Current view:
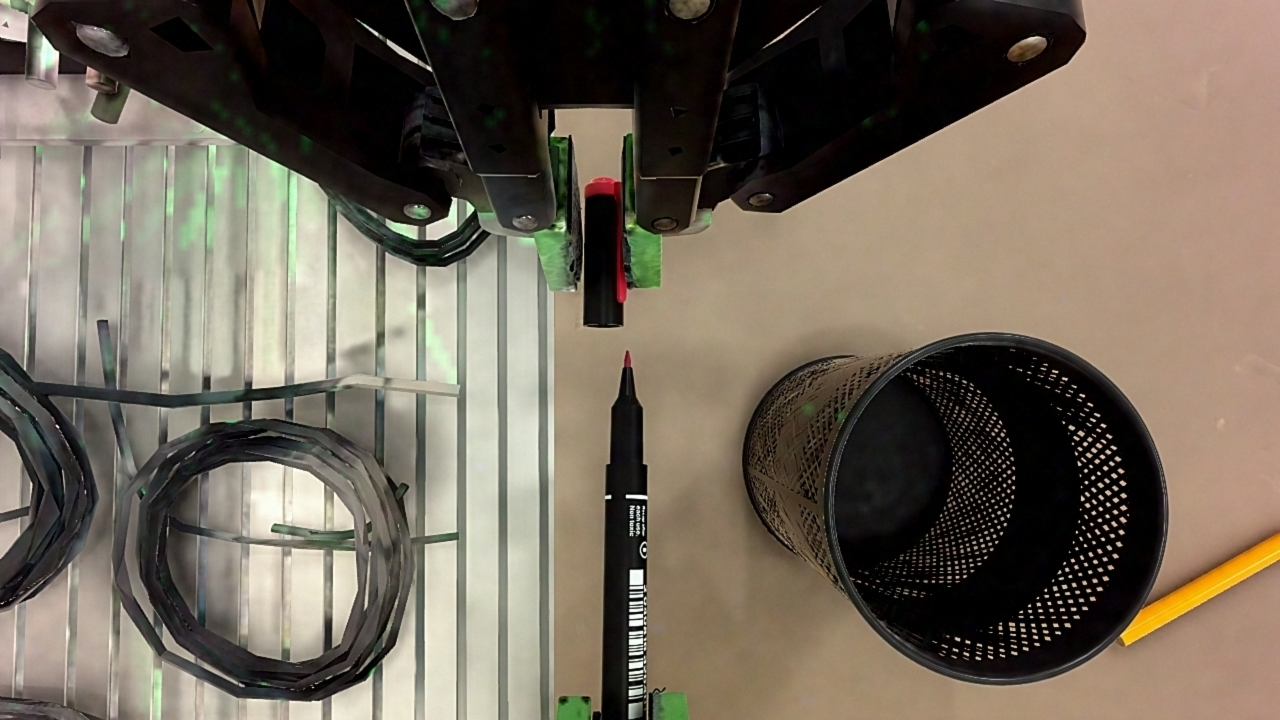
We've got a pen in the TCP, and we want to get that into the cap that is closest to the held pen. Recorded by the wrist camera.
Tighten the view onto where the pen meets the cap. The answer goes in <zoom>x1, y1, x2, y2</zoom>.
<zoom>540, 320, 680, 460</zoom>
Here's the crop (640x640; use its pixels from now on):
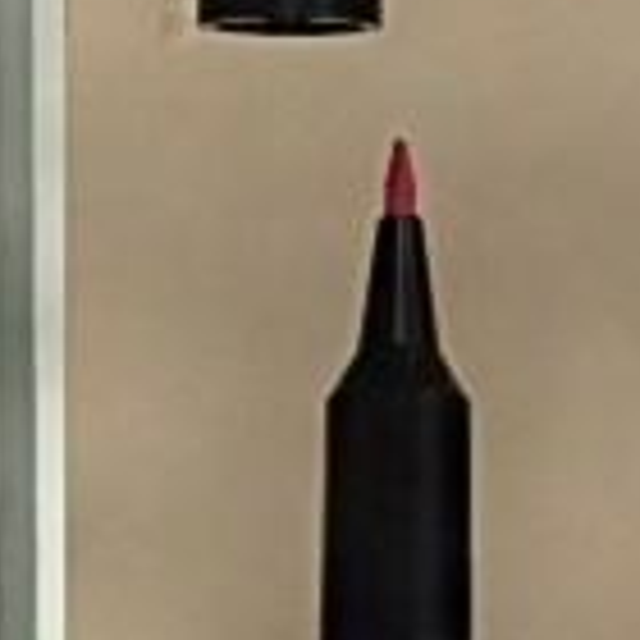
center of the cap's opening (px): x=289, y=28
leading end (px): x=401, y=138
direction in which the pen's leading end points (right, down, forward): [0.00, -0.96, 0.28]
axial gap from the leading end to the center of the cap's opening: 6.1 mm
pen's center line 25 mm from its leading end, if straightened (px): x=400, y=561
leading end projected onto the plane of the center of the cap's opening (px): x=401, y=35
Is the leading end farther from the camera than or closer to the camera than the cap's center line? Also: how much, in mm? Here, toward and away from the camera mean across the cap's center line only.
Can't tell exactly from this view: probably between 2.0 mm closer and 10.0 mm farther. A closer look or another angle would help.
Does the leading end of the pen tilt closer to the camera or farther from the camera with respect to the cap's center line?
farther
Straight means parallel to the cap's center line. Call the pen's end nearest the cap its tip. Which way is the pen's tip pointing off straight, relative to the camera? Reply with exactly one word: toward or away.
away
